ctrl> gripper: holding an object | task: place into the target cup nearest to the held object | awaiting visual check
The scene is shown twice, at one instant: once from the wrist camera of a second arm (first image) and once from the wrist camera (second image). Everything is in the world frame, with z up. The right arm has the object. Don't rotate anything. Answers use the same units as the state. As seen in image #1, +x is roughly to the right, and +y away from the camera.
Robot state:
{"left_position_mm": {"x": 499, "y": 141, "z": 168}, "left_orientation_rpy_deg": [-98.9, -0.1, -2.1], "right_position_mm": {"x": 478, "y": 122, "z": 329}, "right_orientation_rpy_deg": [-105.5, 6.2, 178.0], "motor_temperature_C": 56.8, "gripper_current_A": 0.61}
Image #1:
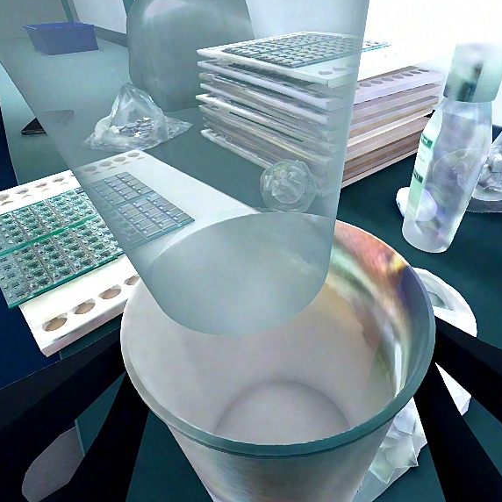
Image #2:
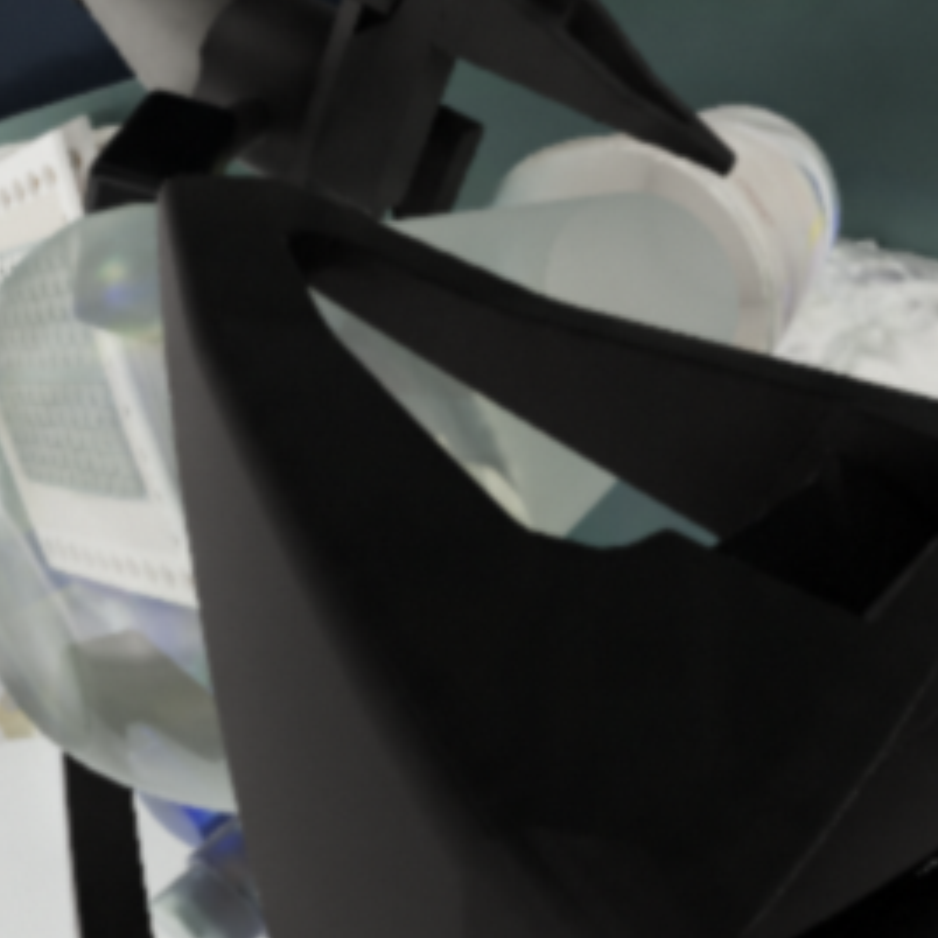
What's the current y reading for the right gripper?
122 mm
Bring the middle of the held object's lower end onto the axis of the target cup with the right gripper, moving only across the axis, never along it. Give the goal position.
{"x": 489, "y": 115, "z": 329}
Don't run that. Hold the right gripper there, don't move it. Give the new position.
{"x": 478, "y": 122, "z": 329}
